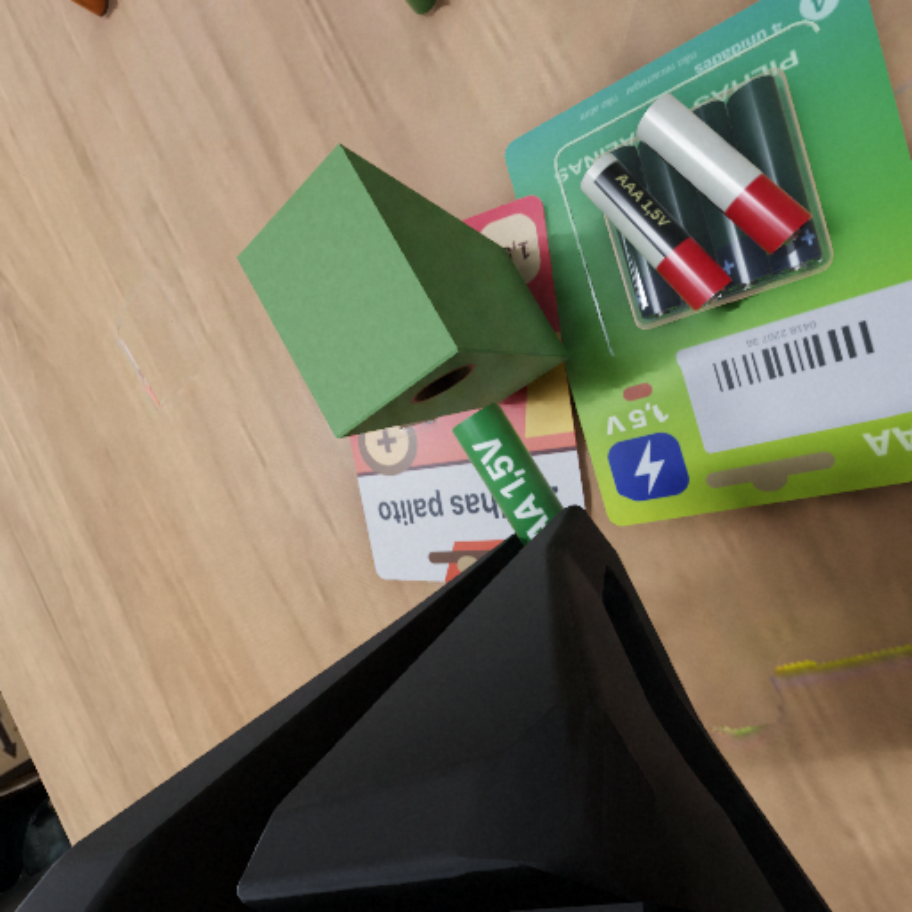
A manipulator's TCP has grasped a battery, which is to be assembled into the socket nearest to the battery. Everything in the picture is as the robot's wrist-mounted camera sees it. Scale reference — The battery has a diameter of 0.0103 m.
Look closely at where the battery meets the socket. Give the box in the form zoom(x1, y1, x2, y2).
zoom(340, 290, 580, 530)
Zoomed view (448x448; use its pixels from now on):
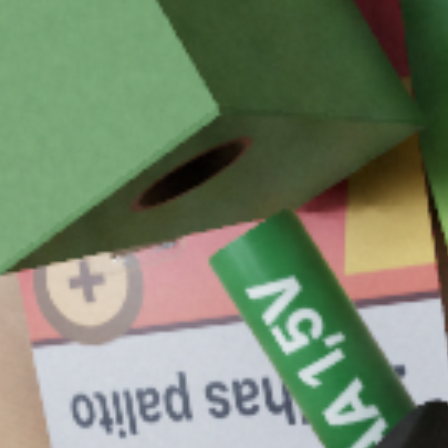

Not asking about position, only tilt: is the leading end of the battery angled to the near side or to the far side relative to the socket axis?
Near side
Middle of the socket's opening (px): (191, 175)
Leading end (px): (248, 231)
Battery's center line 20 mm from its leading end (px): (352, 399)
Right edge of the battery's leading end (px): (291, 204)
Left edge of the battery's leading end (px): (205, 259)
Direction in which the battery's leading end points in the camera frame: [-0.53, -0.85, -0.01]
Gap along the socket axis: 8 mm
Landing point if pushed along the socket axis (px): (210, 165)
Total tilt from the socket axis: 5°
